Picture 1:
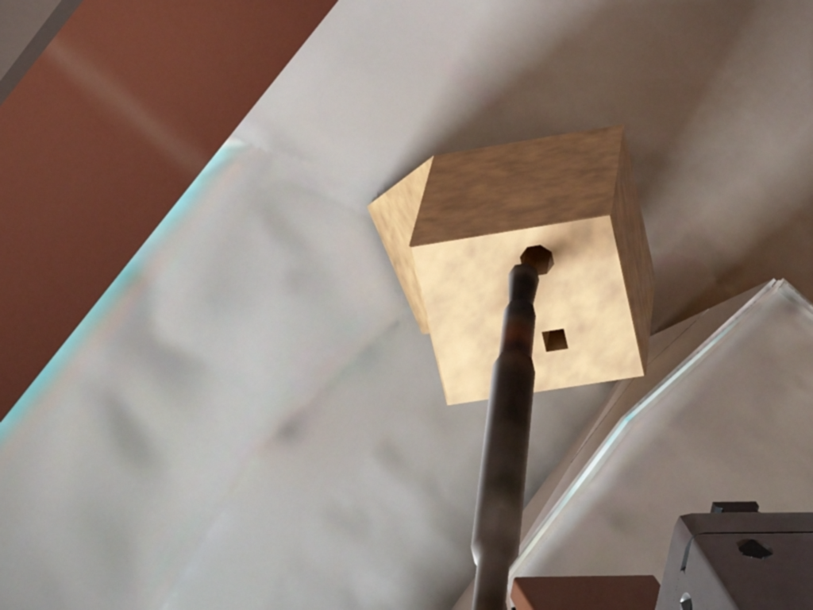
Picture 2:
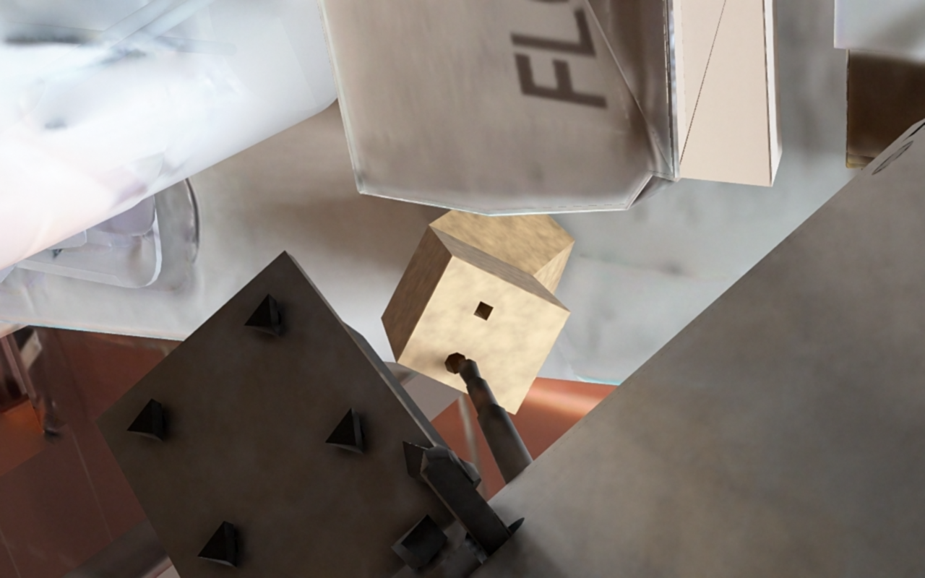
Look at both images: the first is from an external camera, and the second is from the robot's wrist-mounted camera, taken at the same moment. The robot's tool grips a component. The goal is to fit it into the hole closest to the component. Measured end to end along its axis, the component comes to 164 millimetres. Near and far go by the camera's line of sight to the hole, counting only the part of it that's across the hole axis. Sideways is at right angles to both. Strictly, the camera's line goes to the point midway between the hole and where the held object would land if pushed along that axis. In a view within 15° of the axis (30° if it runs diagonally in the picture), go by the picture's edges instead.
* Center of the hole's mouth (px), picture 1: (537, 260)
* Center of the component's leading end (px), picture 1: (523, 275)
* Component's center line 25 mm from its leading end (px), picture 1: (518, 323)
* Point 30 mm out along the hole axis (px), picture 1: (526, 317)
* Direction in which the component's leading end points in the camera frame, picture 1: [0.08, -0.42, 0.90]
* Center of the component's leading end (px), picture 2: (467, 367)
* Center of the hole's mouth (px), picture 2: (455, 363)
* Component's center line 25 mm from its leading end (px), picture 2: (479, 392)
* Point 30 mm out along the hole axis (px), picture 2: (472, 394)
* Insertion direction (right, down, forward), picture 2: [-0.17, -0.24, 0.95]
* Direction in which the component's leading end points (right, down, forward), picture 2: [-0.15, -0.23, 0.96]
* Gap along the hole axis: 4.2 mm
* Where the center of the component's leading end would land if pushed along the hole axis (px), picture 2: (465, 363)
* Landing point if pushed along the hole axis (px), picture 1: (525, 267)
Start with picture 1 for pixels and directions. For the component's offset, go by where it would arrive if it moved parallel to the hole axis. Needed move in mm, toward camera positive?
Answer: 2.2 mm
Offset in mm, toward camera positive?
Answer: -2.2 mm
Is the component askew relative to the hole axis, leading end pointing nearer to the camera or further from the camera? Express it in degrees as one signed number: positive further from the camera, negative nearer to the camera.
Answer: 0
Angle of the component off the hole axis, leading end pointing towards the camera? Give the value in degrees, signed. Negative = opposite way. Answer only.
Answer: 0
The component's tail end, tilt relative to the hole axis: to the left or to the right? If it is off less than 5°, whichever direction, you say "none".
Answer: none
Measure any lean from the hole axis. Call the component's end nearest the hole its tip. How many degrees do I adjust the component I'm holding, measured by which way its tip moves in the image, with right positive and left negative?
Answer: 2°
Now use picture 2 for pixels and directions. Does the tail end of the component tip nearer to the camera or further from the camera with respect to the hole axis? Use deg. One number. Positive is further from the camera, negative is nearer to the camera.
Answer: -2
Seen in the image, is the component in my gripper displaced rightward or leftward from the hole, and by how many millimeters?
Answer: Rightward, 2.6 mm
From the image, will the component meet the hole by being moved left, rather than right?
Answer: Yes
